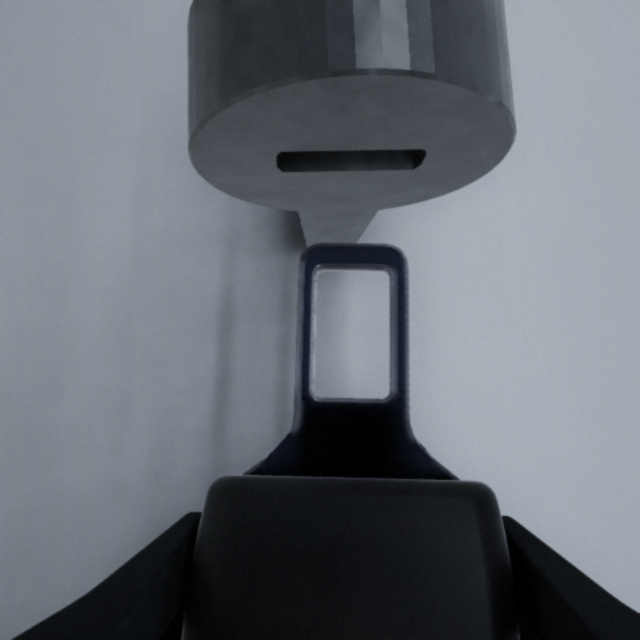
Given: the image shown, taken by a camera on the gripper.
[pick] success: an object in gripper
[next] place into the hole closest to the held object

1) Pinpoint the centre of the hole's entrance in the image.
(350, 161)

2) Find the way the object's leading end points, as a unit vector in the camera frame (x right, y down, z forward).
[0.02, -0.98, 0.21]

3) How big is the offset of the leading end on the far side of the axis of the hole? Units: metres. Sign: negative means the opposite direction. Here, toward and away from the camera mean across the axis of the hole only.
0.0079

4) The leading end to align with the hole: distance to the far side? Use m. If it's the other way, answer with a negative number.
-0.0079

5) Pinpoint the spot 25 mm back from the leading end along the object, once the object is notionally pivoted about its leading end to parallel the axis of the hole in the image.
(360, 382)

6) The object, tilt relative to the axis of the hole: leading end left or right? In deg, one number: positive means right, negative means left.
3

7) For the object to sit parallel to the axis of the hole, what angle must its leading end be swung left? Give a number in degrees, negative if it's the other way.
3

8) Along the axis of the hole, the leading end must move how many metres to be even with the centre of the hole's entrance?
0.0126 m

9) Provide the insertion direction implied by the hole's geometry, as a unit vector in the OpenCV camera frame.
[-0.04, -0.99, 0.16]

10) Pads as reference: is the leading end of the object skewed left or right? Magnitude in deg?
1 degree right

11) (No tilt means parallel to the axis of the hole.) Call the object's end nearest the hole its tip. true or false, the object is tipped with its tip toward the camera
false

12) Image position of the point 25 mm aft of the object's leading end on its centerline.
(351, 381)

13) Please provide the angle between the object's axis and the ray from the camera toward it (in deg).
71

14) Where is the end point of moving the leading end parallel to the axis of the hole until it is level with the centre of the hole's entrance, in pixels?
(350, 178)
